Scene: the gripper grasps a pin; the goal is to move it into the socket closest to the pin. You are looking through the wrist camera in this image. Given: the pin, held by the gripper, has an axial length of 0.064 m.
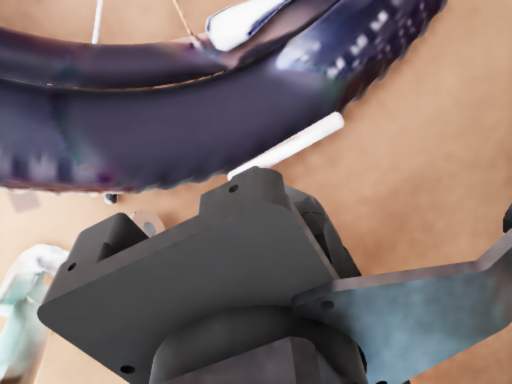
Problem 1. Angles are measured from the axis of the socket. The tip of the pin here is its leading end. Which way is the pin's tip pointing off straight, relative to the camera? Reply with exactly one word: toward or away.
away
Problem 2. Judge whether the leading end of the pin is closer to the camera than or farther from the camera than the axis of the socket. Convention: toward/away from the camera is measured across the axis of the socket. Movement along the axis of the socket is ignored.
closer
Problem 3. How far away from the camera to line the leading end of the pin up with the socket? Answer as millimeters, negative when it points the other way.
3
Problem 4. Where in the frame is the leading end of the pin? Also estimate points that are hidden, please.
(231, 179)
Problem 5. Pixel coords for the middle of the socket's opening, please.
(149, 229)
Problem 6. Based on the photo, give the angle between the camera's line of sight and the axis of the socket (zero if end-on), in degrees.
48
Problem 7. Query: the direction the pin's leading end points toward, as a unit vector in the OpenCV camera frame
[-0.78, 0.40, 0.48]
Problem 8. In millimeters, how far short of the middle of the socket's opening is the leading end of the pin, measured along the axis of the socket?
66 mm
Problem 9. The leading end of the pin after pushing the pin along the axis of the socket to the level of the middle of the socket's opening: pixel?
(146, 230)
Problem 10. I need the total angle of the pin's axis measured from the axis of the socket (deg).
3
